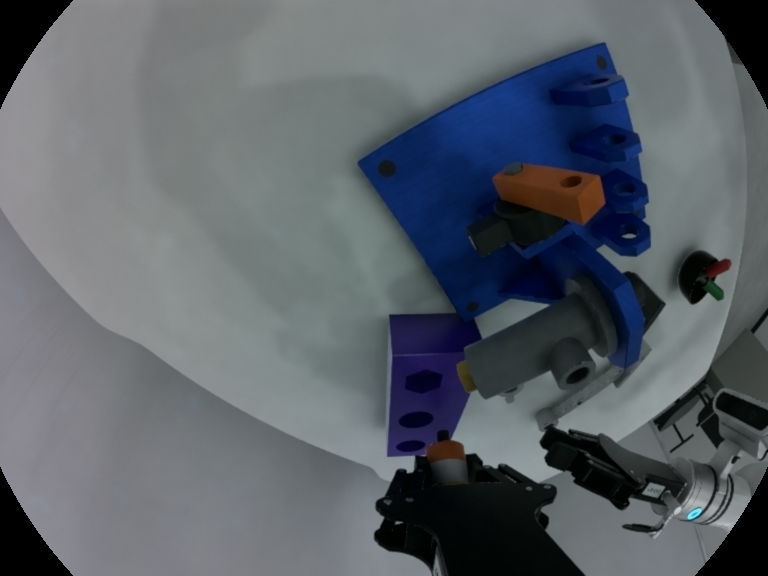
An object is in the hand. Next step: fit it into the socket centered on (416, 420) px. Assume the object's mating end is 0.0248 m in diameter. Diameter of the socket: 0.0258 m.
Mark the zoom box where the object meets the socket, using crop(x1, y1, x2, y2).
crop(370, 350, 520, 500)
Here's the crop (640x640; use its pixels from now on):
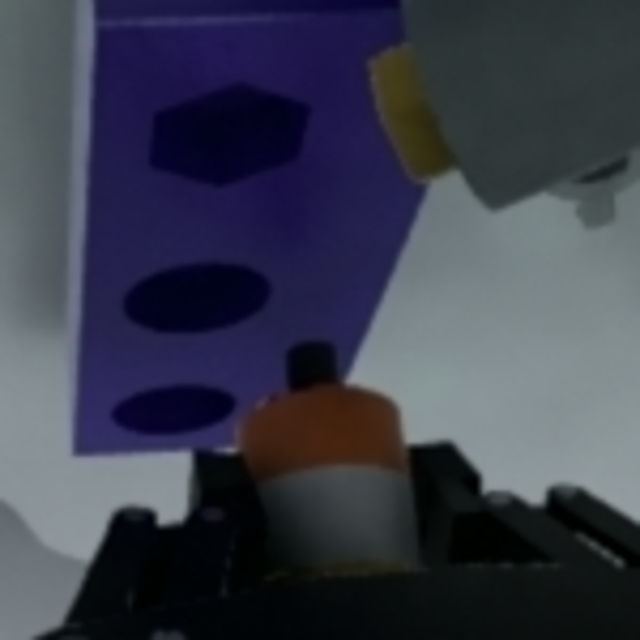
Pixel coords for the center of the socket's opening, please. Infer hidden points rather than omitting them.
(197, 300)
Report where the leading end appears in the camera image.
(310, 350)
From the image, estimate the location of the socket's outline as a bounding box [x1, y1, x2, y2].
[122, 262, 271, 334]
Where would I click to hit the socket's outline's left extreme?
(123, 310)
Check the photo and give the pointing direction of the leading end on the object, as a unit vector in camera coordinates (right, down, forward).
[0.03, -0.54, 0.84]
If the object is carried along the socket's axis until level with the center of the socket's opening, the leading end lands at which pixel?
(300, 292)
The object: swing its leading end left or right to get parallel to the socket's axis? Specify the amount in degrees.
left, 3°
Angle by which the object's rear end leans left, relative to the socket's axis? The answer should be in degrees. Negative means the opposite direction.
3
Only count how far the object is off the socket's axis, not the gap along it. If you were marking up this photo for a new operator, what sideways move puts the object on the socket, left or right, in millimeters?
Left, 17.8 mm
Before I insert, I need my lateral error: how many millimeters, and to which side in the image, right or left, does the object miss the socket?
17.8 mm, right
